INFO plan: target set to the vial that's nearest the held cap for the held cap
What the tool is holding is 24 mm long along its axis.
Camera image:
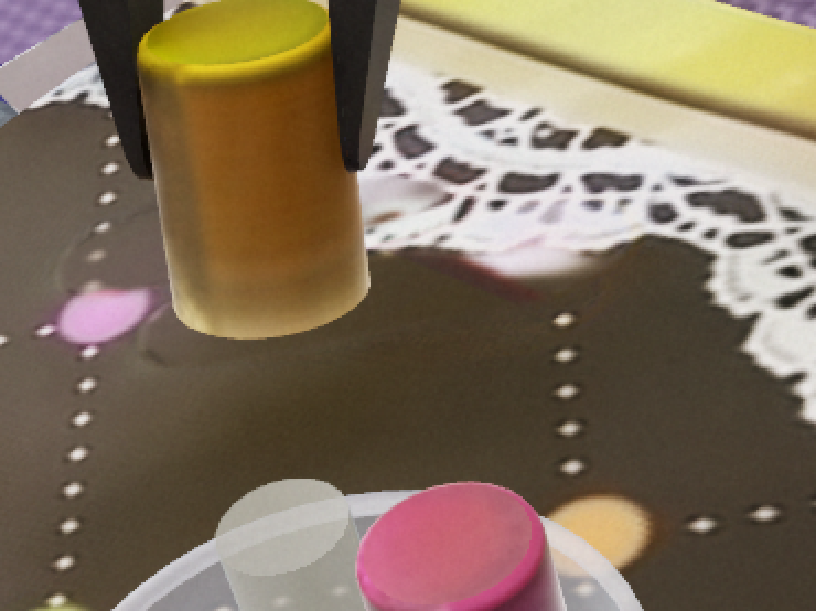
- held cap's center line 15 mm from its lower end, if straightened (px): [223, 150]
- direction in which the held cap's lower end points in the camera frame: [0.14, 0.84, 0.52]
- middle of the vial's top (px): [281, 525]

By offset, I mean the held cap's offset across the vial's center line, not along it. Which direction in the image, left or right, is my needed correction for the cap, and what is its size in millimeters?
Left, 5.8 mm

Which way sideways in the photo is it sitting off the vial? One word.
right
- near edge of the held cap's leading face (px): [290, 335]
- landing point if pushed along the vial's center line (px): [335, 482]
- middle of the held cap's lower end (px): [271, 292]

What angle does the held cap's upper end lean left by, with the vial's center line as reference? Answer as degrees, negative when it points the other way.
-10

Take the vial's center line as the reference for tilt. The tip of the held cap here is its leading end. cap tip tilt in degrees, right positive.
-10

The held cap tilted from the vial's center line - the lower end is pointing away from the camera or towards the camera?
towards

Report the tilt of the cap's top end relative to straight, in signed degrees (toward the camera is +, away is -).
-9°
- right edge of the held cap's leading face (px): [368, 275]
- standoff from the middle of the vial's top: 22.1 mm

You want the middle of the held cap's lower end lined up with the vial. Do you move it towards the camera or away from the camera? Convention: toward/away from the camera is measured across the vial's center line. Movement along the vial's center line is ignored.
towards
